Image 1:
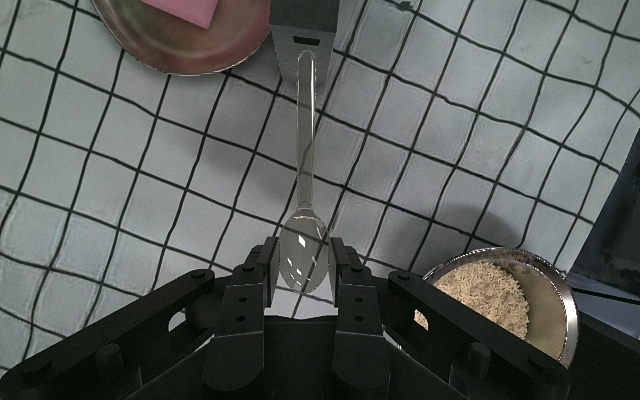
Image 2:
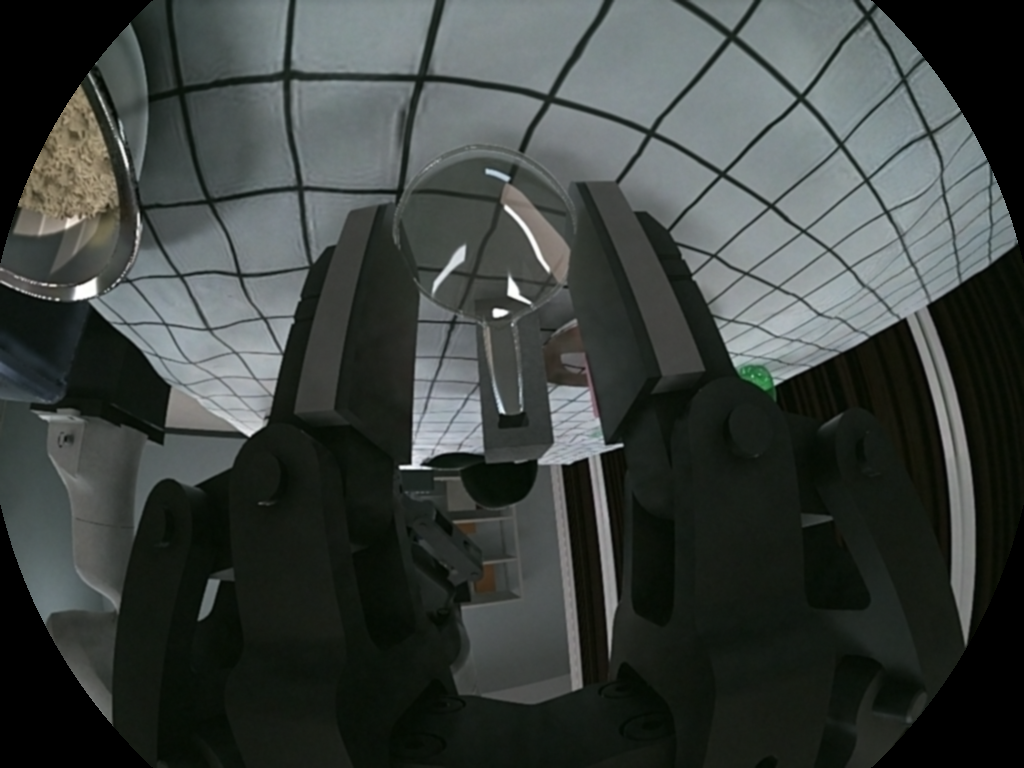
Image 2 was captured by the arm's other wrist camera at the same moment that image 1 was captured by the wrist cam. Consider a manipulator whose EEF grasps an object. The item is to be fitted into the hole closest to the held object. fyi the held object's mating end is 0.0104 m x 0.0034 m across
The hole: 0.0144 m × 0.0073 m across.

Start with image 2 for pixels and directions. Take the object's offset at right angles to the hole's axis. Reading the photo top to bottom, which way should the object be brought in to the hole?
Toward the bottom

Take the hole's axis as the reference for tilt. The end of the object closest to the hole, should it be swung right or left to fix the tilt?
It should be swung left.

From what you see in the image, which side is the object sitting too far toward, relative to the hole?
The left
